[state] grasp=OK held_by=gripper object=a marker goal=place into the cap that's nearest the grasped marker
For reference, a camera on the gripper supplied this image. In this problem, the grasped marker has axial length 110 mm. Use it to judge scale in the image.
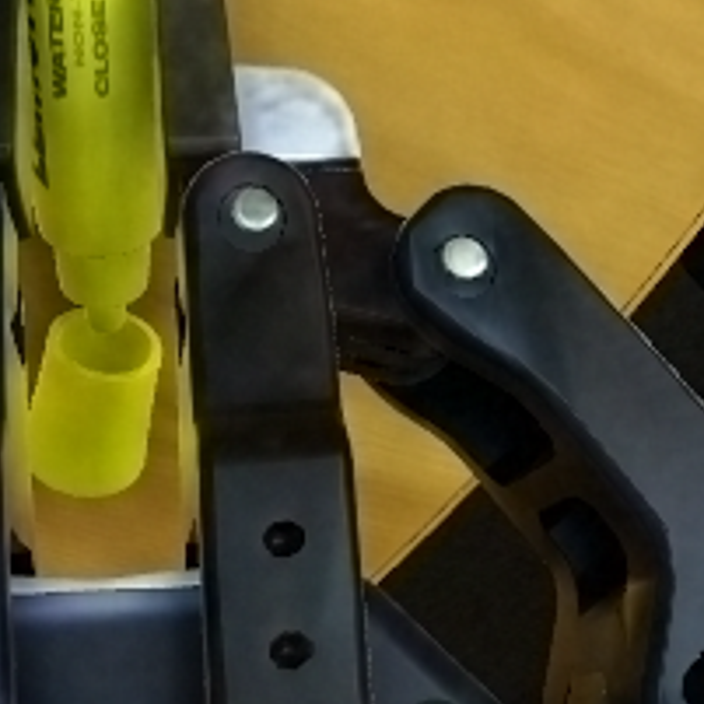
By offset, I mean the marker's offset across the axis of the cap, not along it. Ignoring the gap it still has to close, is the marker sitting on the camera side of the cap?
No
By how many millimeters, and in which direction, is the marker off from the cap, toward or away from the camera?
1.8 mm away from the camera
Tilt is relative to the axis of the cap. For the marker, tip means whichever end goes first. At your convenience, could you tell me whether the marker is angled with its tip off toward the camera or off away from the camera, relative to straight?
Away
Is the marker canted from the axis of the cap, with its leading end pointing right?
Yes
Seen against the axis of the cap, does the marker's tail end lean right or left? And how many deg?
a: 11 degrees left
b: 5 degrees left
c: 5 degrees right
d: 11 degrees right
a
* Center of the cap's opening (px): (105, 341)
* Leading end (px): (107, 332)
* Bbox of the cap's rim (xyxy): [58, 312, 152, 373]
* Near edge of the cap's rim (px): (99, 372)
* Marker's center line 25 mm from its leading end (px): (98, 184)
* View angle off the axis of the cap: 50 degrees
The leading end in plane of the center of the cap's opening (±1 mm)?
Yes
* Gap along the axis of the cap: 0.4 mm
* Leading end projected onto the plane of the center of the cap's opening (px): (106, 334)
